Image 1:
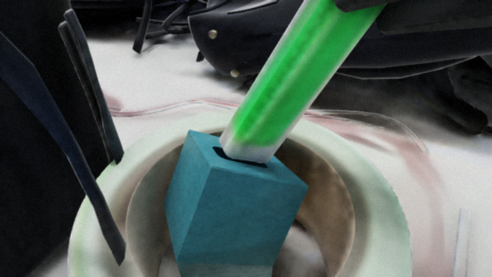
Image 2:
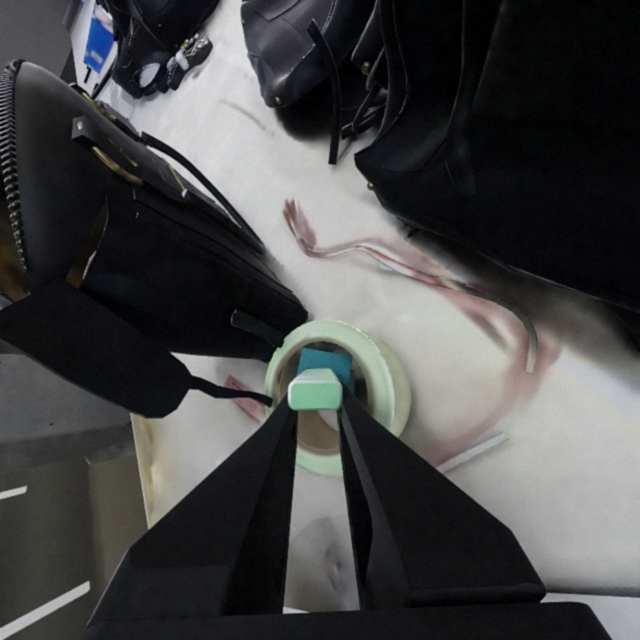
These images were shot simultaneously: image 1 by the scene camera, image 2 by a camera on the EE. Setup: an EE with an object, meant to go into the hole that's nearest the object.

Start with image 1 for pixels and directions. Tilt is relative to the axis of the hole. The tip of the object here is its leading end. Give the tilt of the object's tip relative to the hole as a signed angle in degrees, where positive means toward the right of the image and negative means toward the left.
-11°
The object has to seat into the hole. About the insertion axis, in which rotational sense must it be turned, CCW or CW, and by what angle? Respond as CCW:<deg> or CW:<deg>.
CW:11
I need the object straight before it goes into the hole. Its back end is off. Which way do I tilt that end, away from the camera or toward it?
Away from the camera.
